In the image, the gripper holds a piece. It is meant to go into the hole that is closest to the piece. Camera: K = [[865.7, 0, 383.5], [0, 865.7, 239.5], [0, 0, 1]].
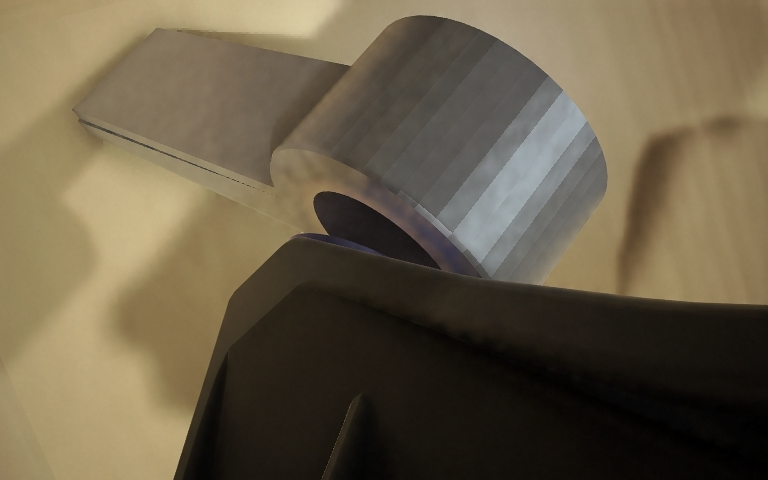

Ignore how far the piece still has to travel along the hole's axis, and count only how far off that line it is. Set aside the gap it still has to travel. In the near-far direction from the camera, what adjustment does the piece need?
Move it farther from the camera.
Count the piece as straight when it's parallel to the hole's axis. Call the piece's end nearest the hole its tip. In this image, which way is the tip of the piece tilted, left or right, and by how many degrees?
Left, 15 degrees
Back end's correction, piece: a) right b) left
b
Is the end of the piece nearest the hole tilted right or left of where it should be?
left
